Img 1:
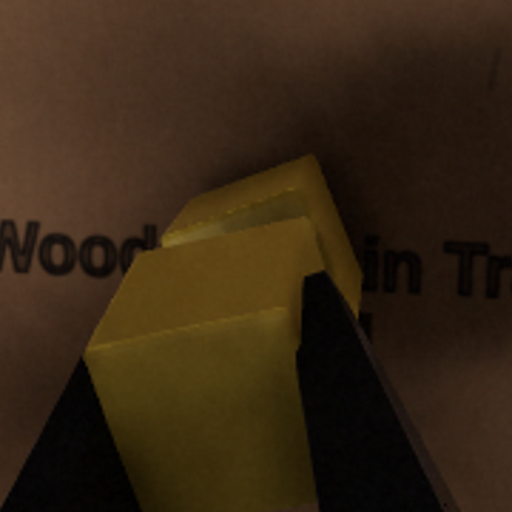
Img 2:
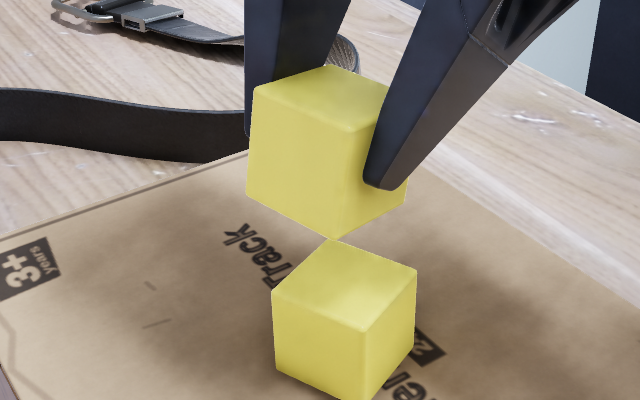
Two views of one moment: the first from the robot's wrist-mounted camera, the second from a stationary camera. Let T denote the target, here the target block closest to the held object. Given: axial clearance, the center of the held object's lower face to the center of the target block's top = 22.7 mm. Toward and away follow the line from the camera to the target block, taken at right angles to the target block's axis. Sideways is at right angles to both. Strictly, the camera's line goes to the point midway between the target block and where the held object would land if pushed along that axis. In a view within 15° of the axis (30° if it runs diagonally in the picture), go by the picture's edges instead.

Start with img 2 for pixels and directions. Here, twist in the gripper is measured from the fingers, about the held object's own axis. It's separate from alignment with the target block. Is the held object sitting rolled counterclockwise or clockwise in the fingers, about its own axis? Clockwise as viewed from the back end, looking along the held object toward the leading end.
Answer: Clockwise
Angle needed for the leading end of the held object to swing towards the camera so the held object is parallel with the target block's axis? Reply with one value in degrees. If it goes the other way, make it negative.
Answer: -5.2
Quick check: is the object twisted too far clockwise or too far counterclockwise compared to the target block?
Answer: clockwise
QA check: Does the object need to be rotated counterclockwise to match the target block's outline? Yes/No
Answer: Yes
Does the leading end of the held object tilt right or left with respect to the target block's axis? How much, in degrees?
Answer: Left, 7.6 degrees
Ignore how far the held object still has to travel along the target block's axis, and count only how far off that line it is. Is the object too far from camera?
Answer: No
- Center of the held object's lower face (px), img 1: x=247, y=313
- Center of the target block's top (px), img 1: x=257, y=284
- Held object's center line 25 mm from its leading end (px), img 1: x=214, y=425
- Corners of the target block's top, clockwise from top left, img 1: x=156, y=237, x=301, y=184, x=359, y=331, x=214, y=380
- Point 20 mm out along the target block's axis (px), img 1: x=237, y=332
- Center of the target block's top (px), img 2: x=344, y=279
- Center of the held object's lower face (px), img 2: x=325, y=200
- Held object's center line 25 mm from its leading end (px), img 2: x=339, y=93
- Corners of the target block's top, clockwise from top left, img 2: x=268, y=290, x=328, y=235, x=419, y=268, x=363, y=330
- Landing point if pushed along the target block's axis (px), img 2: x=327, y=281
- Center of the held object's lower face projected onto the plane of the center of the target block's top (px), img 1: x=268, y=261
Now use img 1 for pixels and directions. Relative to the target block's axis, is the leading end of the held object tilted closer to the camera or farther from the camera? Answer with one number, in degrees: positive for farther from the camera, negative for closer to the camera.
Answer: -8.6
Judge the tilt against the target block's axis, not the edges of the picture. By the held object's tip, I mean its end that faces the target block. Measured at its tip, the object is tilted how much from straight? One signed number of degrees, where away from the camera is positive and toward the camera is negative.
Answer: -8.6°
